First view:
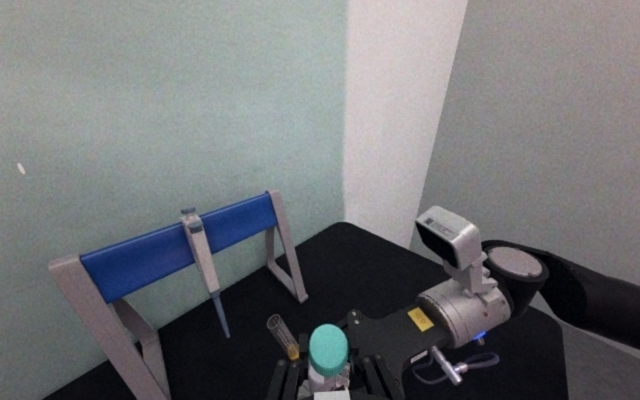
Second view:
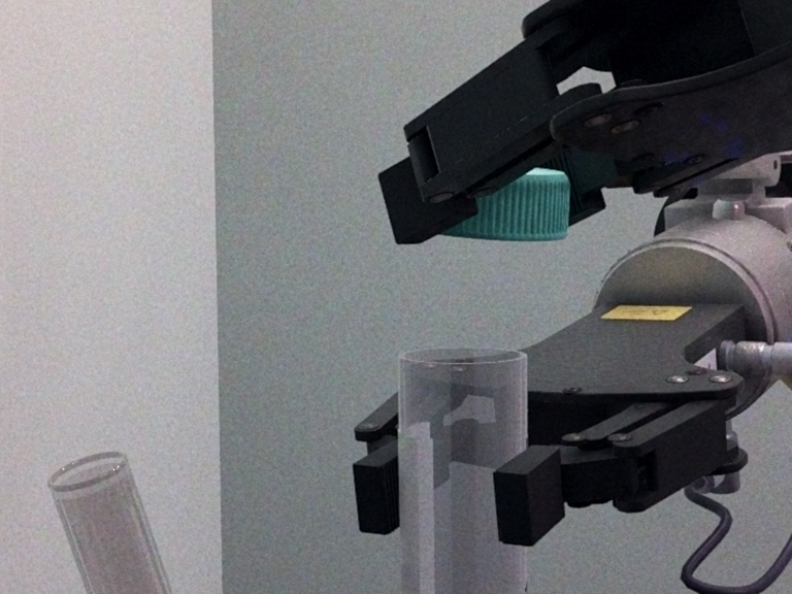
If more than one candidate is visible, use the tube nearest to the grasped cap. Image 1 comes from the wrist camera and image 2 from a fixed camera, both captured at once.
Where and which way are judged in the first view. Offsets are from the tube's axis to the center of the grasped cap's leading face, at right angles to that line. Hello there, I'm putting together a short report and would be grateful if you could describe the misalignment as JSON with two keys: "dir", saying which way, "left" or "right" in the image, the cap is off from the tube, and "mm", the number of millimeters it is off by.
{"dir": "right", "mm": 6.3}

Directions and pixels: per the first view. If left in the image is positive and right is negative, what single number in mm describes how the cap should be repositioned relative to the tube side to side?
+6.3 mm

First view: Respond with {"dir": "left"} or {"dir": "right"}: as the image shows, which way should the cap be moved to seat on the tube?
{"dir": "left"}

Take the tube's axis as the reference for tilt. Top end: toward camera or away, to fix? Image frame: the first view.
away

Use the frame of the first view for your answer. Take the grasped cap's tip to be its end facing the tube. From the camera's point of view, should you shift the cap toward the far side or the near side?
The far side
